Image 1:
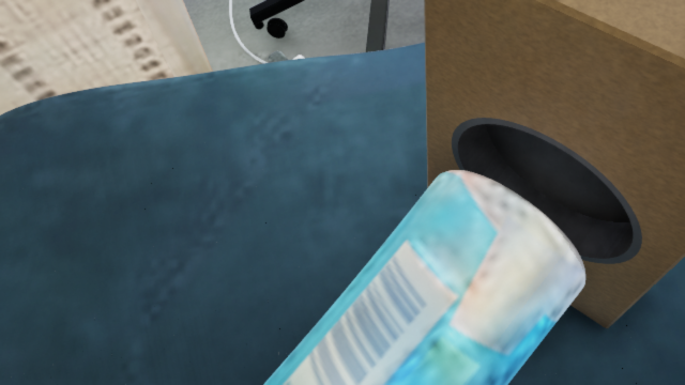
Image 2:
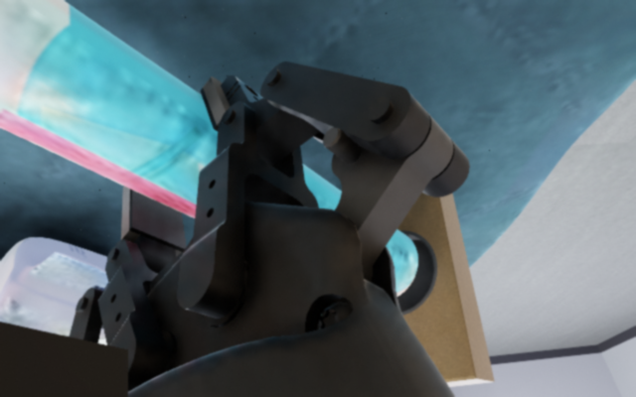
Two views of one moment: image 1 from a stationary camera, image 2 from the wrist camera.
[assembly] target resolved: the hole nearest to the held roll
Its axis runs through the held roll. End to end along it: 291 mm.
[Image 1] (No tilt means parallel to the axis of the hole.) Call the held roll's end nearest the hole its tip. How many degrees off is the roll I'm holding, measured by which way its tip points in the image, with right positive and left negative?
1.6°
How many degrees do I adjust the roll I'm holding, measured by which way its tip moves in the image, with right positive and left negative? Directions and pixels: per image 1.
-1.6°
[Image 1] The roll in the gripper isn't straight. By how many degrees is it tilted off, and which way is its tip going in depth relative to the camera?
3.7°, tip toward the camera
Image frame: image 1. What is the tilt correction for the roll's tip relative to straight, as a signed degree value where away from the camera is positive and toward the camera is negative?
+3.7°
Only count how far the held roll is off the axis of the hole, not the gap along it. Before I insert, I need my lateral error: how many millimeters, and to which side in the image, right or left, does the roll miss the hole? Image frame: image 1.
0.6 mm, left
